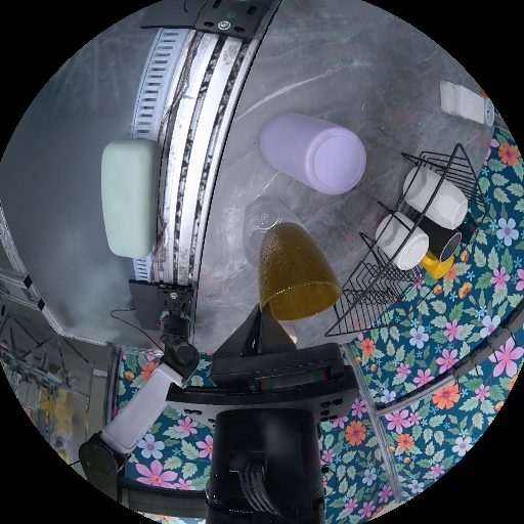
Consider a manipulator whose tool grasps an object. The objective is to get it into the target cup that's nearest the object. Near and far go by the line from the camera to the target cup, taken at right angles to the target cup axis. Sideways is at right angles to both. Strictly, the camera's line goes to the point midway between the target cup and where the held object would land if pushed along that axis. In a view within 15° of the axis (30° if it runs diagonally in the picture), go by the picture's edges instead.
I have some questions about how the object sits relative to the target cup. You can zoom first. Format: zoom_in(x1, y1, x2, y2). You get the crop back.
zoom_in(190, 150, 390, 350)
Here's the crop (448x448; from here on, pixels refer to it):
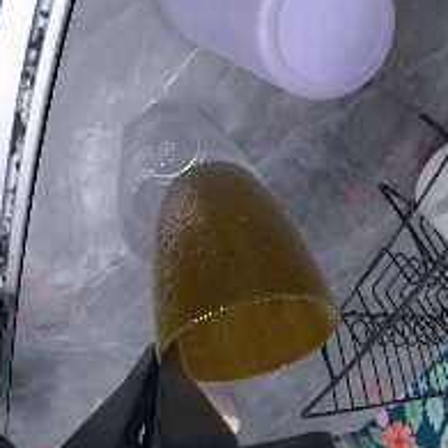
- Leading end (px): (210, 197)
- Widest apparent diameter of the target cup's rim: 144 px
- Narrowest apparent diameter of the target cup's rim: 110 px
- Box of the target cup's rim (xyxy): [124, 156, 264, 272]
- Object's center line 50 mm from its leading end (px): (234, 281)
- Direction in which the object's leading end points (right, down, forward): [-0.13, -0.78, 0.61]
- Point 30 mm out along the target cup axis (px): (211, 256)
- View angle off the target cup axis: 40°
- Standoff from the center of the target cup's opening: 10.6 mm
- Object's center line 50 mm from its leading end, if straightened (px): (243, 266)
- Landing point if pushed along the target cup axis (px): (205, 186)
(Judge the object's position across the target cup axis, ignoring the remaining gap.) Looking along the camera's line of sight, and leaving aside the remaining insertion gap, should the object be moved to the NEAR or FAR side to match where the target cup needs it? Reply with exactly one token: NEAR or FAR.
FAR
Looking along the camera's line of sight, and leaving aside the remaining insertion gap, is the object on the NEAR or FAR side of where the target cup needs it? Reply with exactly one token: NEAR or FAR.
NEAR
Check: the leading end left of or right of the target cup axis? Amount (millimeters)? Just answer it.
Right, 11.2 mm
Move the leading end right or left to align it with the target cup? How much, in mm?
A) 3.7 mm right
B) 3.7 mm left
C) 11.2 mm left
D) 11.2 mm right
C
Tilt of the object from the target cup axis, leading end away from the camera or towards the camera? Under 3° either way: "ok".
Towards
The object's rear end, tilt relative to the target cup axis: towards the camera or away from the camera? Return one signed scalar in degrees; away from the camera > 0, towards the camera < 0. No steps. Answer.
8
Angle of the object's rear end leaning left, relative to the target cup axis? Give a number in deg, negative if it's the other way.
6
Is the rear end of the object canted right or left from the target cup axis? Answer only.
Left
